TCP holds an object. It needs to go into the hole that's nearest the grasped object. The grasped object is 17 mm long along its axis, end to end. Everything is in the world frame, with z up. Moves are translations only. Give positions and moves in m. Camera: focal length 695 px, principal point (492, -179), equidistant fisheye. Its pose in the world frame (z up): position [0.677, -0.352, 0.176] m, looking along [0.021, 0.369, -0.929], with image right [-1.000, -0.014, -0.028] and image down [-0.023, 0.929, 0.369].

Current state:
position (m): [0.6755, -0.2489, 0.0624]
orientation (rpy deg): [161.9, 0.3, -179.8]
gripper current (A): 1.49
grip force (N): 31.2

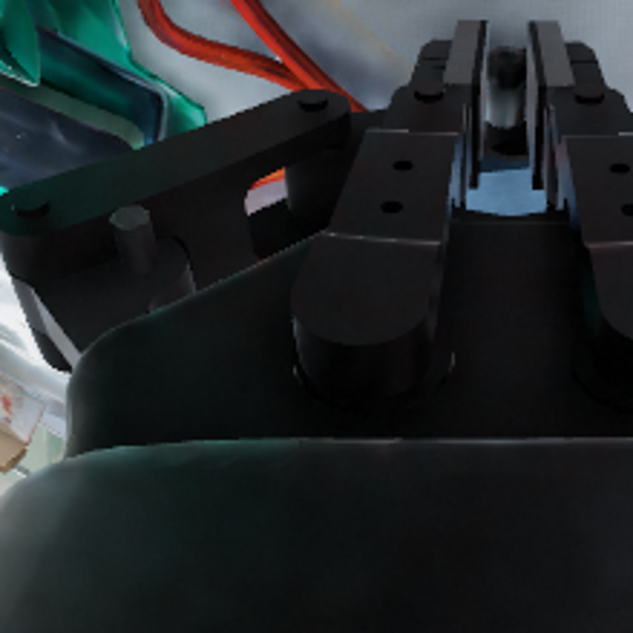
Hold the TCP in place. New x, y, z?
[0.6755, -0.2489, 0.0624]
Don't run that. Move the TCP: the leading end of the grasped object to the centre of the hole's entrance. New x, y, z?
[0.6735, -0.2463, 0.0648]
